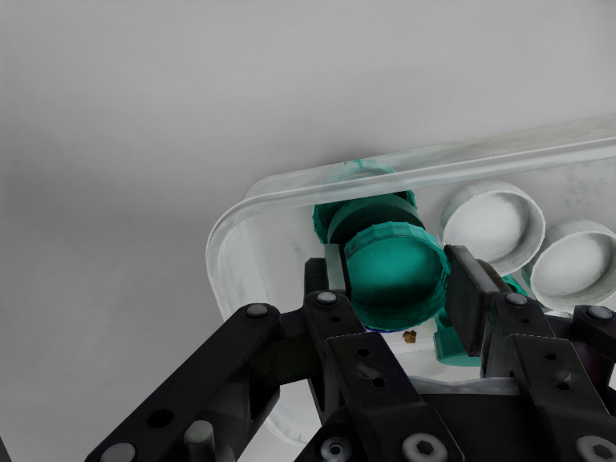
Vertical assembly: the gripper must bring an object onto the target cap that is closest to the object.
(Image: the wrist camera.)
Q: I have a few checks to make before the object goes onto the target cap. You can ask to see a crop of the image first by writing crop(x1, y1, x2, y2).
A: crop(280, 160, 470, 350)
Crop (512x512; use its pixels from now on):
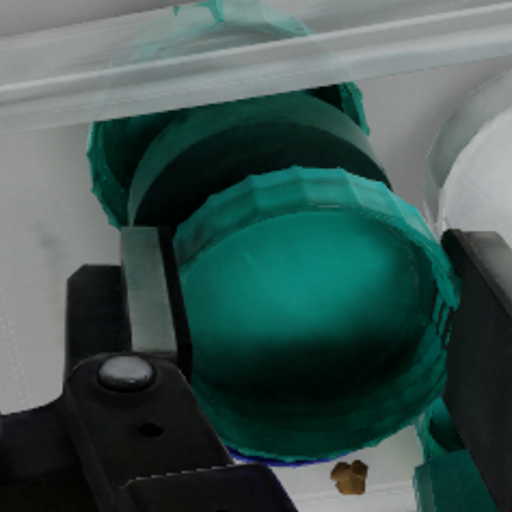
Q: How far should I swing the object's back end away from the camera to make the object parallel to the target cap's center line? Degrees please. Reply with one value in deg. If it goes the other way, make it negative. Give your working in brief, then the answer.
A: If it were straight, the object would be seen about 33° from end-on
It's seen about 34° from end-on
Its back end leans 34 - 33 = 1° away from the camera, so its leading end points towards the camera
Answer: -1
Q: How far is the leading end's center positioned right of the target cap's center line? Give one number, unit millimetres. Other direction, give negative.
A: 2.5
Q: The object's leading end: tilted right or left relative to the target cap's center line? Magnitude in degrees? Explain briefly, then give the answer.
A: Leading end at [295, 290]
10 mm back along its center line: [307, 331]
If it were straight, that would be at [306, 331]
The difference has a component of 0.7 px right
At about 7.77 px/mm, that's 0.7 / 7.77 = 0.1 mm
Its back end leans asin(0.1 / 10) = 1° that way, so its leading end points left
Answer: left, 1 degree
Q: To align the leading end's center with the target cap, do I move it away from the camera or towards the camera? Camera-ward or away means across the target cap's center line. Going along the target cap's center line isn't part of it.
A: towards
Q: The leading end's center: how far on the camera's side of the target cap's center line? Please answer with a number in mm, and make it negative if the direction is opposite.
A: -5.6
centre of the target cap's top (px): [265, 245]
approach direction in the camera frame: [0.02, -0.46, 0.89]
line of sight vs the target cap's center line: 31 degrees
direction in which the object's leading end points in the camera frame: [0.01, -0.47, 0.88]
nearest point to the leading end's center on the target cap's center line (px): [269, 260]
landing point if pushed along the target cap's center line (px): [291, 275]
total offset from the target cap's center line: 6.2 mm
